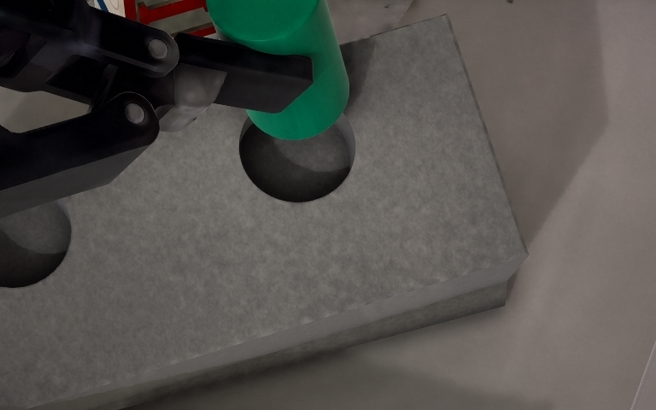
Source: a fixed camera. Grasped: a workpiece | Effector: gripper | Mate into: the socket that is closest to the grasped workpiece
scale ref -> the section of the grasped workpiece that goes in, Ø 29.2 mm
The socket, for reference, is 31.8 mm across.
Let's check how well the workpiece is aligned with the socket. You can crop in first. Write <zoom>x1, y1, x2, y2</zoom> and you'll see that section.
<zoom>130, 0, 420, 290</zoom>
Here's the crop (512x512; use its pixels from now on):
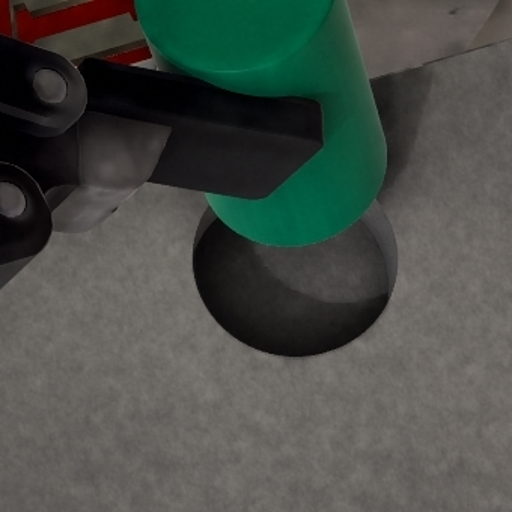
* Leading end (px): (294, 163)
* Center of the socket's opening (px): (295, 258)
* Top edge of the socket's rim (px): (295, 158)
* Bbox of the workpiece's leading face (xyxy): [201, 80, 387, 248]
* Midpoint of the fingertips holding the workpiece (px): (289, 54)
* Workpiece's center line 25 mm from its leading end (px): (267, 92)
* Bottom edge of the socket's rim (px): (295, 359)
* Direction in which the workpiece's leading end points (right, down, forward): [0.14, 0.37, 0.92]
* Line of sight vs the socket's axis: 13°
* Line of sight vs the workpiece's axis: 26°
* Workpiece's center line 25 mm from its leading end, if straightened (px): (303, 122)
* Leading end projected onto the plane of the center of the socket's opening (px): (291, 174)
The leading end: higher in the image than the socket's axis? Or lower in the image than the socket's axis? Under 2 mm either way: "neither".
Higher
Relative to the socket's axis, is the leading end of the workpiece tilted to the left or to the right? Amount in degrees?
12° right
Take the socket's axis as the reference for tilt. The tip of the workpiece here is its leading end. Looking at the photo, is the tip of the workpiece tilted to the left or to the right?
To the right.
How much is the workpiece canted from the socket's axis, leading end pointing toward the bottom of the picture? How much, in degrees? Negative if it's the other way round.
+11
